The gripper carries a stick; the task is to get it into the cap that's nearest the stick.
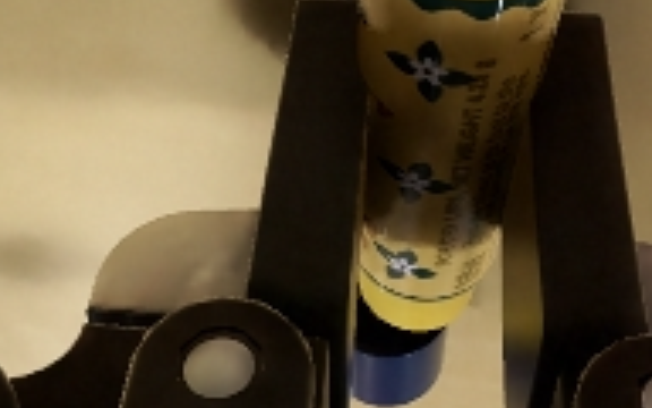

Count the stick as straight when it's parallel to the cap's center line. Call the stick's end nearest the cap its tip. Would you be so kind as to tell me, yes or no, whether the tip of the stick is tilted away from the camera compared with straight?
Yes
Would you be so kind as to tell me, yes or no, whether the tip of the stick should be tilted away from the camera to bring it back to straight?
No
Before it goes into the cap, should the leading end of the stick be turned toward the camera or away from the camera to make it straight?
toward
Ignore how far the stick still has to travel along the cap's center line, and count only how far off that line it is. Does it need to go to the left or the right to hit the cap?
left
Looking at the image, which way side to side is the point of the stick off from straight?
Left
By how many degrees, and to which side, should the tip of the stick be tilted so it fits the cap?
2.2° to the right
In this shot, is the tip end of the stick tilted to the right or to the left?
It's tilted to the left.
